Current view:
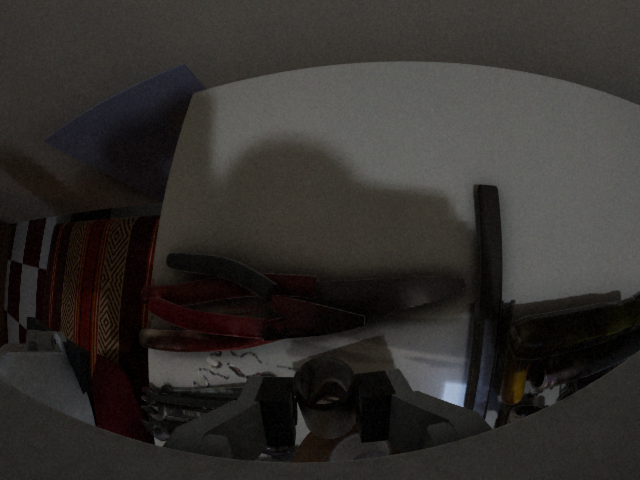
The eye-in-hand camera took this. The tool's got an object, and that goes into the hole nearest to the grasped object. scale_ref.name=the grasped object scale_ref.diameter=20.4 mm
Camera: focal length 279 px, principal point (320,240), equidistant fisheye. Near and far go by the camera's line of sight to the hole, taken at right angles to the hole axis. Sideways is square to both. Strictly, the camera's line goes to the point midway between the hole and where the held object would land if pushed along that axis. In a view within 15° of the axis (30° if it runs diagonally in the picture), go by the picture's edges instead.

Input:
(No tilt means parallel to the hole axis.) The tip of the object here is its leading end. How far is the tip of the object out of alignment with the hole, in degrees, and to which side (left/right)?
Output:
9 degrees, left
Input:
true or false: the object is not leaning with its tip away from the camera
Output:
false
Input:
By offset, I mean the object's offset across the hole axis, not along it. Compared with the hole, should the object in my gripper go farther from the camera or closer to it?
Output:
It should go closer to the camera.
